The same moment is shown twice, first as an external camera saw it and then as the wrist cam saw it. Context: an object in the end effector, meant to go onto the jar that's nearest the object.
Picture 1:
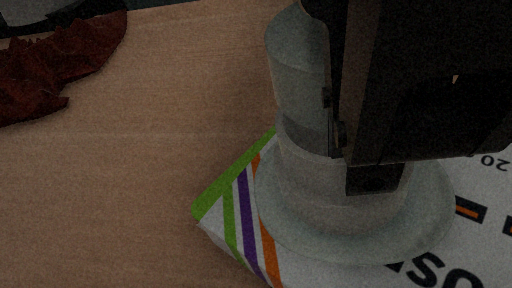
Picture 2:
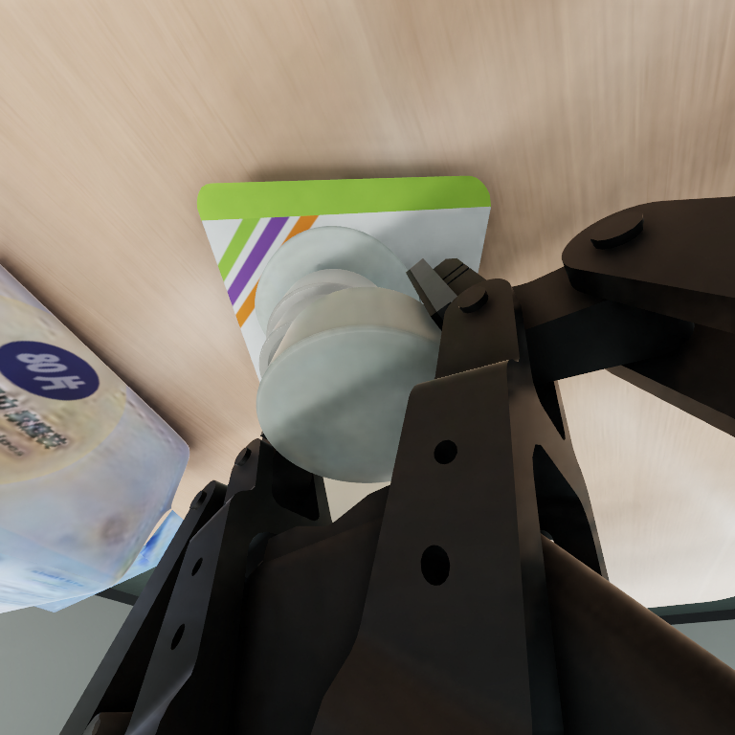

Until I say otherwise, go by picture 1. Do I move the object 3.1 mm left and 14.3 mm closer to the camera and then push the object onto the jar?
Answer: Yes. It's already straight, so go ahead.
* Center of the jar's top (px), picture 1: (338, 113)
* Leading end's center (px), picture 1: (347, 82)
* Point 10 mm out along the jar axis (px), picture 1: (338, 89)
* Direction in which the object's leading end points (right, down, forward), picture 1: [0.19, 0.67, 0.71]
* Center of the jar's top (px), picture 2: (325, 377)
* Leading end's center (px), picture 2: (366, 369)
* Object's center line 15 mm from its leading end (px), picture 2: (366, 402)
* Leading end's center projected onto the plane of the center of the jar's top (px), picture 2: (366, 366)
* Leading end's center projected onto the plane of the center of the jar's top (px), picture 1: (347, 86)
